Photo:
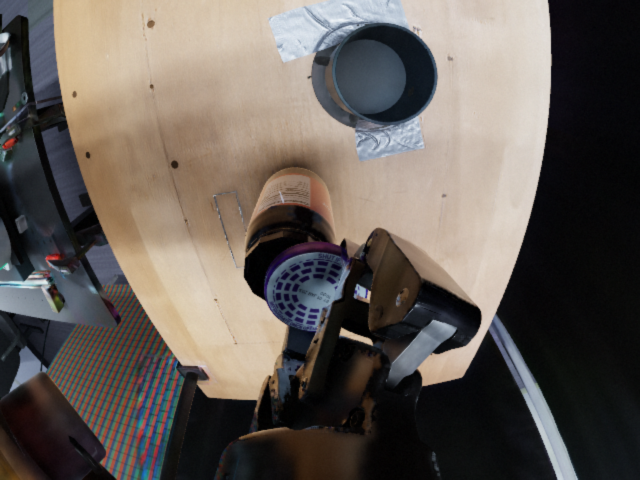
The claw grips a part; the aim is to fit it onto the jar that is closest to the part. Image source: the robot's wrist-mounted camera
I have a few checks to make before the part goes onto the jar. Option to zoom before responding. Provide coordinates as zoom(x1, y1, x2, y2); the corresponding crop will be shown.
zoom(170, 180, 400, 410)
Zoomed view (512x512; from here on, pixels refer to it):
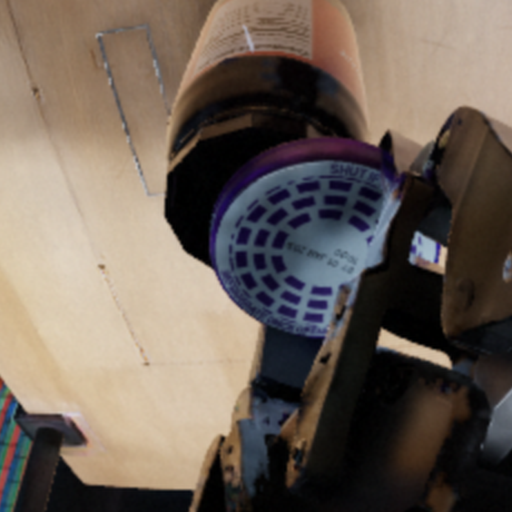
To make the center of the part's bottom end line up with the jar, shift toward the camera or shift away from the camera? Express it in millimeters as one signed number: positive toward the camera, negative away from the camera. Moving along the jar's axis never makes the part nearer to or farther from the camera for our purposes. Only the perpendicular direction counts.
3
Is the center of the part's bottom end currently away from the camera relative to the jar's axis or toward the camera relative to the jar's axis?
Away
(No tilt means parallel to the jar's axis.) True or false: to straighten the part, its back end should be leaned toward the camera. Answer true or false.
false
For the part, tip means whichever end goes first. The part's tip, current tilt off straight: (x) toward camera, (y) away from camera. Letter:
y
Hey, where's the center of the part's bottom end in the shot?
[325, 238]
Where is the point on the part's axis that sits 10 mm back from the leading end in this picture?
[325, 259]
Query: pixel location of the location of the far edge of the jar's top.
[262, 284]
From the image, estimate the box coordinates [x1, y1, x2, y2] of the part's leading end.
[210, 136, 438, 320]
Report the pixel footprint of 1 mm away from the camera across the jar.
2.6
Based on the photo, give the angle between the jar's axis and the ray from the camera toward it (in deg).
40°
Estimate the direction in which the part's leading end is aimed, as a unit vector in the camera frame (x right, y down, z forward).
[-0.04, -0.44, 0.90]
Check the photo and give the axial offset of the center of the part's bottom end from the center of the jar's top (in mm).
7 mm
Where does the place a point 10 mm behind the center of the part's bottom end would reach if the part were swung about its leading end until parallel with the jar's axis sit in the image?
[325, 261]
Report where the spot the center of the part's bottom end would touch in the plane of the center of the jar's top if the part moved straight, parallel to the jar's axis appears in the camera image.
[324, 223]
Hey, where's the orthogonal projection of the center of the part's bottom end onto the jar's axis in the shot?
[260, 228]
